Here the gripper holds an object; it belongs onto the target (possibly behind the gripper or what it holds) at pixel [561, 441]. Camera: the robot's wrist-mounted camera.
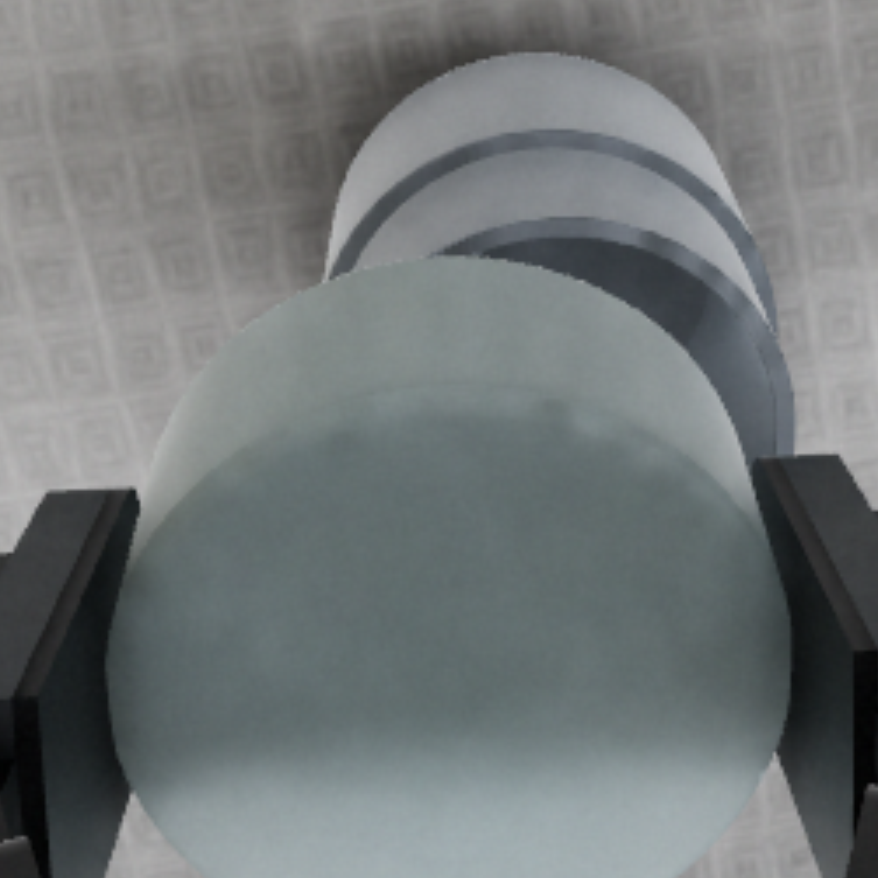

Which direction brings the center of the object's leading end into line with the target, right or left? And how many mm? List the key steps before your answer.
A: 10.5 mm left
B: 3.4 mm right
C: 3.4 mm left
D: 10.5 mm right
Leading end at x=450, y=525, target at x=561, y=441
Gap along the axis ≈ 15.5 mm
Pushed straight on, it lands at x=449, y=442
Its miss has a component of 111.1 px left
Scale that way ≈ 10.61 px/mm
Offset = 111.1 / 10.61 = 10.5 mm
Answer: D
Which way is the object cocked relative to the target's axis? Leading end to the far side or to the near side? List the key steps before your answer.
If it were straight, the object would be seen about 29° from end-on
It's seen about 34° from end-on
Its rear end leans 34 - 29 = 5° to the far side, so its leading end points to the near side
Answer: near side
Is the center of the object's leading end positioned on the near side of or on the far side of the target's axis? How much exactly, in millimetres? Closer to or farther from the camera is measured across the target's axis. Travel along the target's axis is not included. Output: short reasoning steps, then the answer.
Leading end at x=450, y=525, target at x=561, y=441
Gap along the axis ≈ 15.5 mm
Pushed straight on, it lands at x=449, y=442
Its miss has a component of 8.0 px to the near side
Scale that way ≈ 9.62 px/mm
Offset = 8.0 / 9.62 = 0.8 mm
Answer: 0.8 mm to the near side
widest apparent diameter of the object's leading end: 602 px
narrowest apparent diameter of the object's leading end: 509 px
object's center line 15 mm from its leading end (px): x=453, y=636
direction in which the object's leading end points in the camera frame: [-0.07, -0.35, 0.93]
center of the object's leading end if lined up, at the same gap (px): x=572, y=524
